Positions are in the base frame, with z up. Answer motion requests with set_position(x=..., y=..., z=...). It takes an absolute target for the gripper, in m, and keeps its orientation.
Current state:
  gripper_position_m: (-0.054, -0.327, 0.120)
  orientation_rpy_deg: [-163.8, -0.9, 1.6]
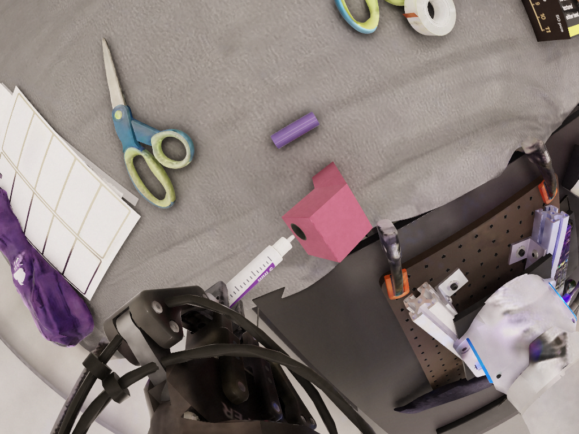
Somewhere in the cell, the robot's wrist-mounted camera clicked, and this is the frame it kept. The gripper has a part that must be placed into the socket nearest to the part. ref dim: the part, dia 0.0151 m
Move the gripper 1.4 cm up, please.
set_position(x=-0.054, y=-0.327, z=0.134)
